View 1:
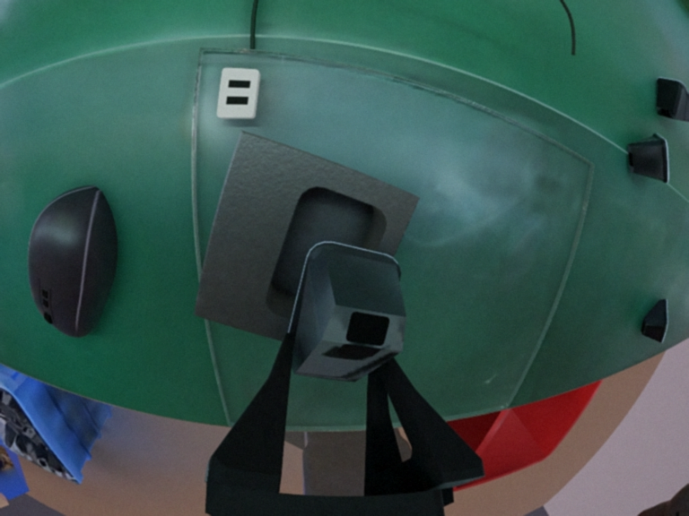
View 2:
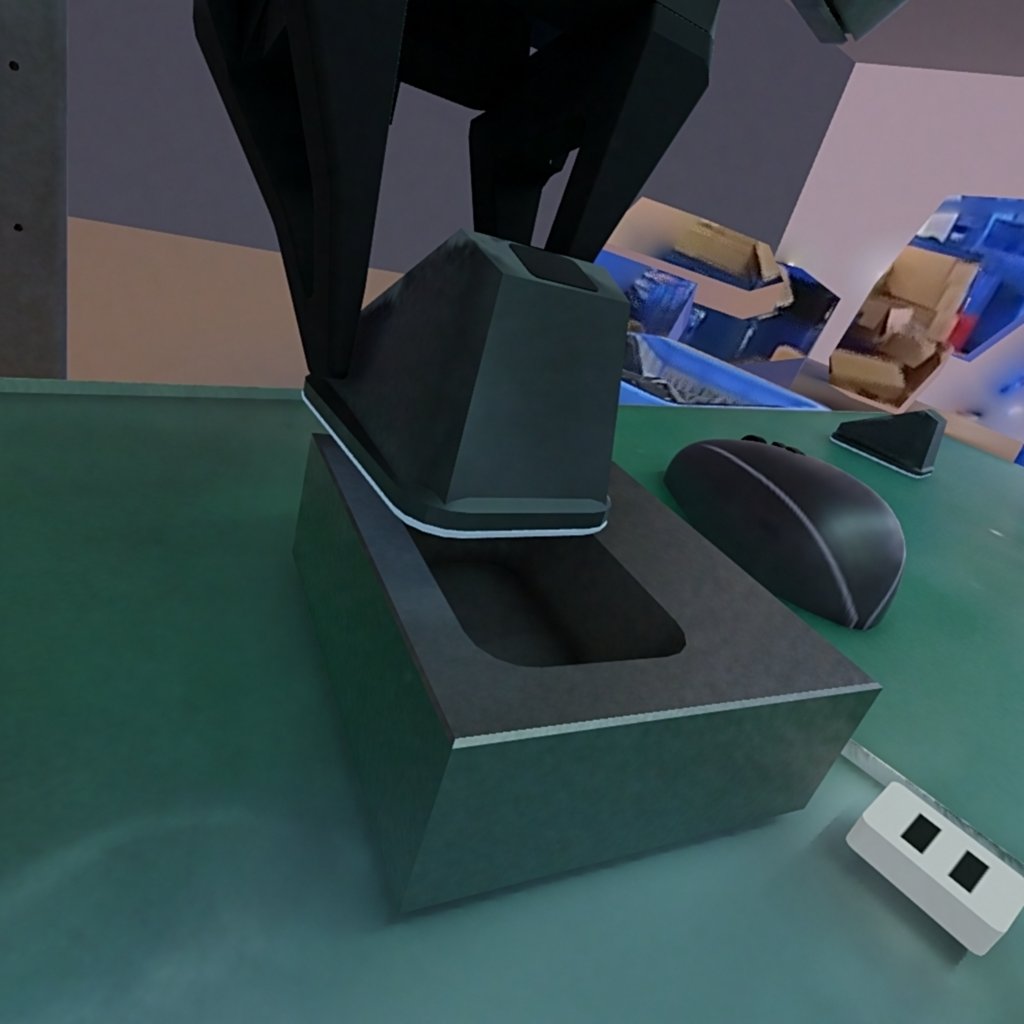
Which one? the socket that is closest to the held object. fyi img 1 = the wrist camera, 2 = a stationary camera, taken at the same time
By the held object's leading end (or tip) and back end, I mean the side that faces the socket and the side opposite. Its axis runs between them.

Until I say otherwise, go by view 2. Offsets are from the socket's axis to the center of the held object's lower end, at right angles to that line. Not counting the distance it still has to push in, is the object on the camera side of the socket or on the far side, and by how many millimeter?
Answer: On the far side, 9 mm.

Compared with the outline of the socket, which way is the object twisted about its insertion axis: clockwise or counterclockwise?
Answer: It's twisted counterclockwise.

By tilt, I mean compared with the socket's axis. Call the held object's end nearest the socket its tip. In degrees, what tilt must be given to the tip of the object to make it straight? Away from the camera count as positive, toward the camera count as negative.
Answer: +1.8°

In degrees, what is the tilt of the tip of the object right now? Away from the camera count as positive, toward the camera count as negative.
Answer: -1.8°

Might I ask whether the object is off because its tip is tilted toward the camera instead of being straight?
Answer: Yes

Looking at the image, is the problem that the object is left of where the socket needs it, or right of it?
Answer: It's left of it.

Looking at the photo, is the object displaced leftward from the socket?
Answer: Yes
